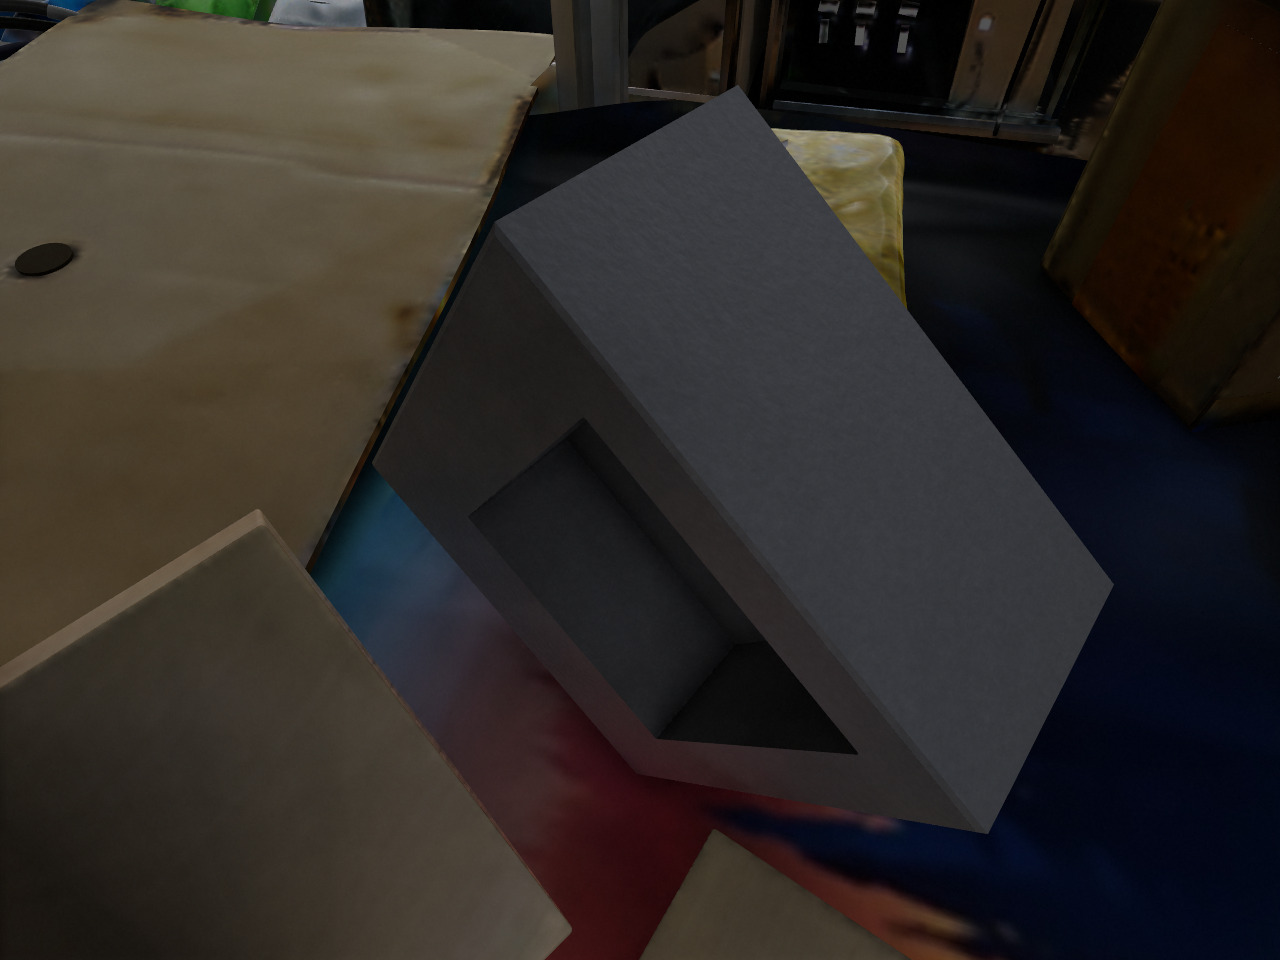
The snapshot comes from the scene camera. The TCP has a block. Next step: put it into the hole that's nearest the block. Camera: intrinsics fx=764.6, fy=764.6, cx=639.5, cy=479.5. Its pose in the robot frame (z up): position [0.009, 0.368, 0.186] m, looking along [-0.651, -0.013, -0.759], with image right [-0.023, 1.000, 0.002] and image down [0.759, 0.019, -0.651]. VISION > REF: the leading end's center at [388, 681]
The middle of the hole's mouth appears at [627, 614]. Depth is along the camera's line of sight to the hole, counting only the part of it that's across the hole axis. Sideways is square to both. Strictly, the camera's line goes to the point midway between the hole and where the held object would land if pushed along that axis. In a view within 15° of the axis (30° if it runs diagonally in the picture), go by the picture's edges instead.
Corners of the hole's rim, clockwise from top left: [467, 516], [583, 416], [859, 754], [655, 738]

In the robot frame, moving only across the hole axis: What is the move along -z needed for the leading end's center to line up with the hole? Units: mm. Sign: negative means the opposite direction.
11.3

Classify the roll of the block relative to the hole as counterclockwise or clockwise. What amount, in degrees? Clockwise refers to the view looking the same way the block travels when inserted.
Clockwise, 11.6 degrees

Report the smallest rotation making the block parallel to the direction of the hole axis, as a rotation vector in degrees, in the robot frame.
[-3, -3, 8]

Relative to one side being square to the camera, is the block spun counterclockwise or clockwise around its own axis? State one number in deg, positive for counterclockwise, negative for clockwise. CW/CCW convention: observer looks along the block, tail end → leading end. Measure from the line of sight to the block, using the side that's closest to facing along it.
-16.1
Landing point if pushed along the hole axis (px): [560, 529]

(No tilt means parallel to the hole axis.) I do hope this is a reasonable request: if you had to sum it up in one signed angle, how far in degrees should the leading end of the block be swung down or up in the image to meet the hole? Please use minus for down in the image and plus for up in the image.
+5.2°

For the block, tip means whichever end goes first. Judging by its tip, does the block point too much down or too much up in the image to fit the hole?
down

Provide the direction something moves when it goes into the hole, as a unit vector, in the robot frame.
[-0.78, 0.62, 0.00]
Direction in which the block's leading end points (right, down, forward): [0.74, -0.56, 0.38]
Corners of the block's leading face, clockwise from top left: [258, 507], [454, 765], [575, 931], [263, 522]
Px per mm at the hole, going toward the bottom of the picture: 6.0
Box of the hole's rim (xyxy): [467, 416, 859, 754]
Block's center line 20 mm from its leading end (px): [257, 781]

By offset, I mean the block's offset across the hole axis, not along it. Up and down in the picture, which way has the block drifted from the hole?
Up

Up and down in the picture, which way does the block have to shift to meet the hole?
Down

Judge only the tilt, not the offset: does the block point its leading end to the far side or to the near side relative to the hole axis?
Near side

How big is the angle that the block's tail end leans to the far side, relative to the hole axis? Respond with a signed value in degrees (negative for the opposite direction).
7.4
